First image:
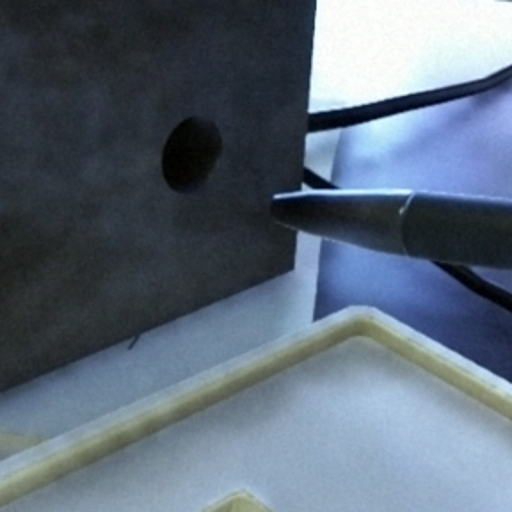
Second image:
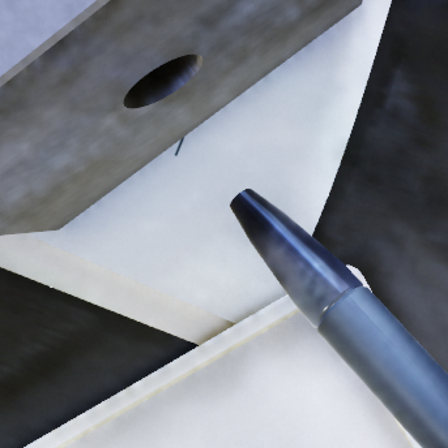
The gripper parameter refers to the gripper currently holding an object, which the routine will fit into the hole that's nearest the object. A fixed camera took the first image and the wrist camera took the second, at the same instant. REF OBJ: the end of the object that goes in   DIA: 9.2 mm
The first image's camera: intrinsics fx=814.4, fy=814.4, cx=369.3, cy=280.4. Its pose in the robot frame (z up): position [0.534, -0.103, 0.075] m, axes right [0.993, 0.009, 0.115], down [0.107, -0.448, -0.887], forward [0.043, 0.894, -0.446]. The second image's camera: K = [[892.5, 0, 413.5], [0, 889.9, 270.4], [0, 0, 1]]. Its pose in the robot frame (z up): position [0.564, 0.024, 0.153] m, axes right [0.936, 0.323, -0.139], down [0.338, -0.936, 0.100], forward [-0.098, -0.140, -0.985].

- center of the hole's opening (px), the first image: (193, 155)
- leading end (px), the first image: (277, 208)
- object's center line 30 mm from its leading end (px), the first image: (473, 231)
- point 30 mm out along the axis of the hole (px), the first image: (341, 215)
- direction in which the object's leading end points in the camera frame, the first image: [-0.90, -0.14, 0.41]
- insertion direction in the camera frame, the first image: [-0.79, -0.35, 0.49]
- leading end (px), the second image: (241, 198)
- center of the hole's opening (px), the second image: (163, 81)
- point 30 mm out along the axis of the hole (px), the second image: (285, 259)
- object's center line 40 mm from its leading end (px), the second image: (431, 407)
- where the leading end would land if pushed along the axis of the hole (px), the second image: (165, 87)
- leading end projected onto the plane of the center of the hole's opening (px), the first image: (188, 171)
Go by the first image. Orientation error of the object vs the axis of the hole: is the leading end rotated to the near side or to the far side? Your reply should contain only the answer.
near side
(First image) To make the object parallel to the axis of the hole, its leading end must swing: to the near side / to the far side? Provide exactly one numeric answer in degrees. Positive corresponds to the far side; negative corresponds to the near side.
5
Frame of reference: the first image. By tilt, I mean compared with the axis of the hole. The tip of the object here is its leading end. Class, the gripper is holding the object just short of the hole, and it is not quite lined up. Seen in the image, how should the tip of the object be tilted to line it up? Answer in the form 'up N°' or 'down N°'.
up 14°
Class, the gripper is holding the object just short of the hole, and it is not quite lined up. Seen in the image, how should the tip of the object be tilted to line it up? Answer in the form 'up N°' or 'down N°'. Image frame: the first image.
up 14°
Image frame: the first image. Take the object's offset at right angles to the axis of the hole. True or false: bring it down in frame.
False
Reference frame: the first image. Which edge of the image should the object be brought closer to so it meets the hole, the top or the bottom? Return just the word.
top
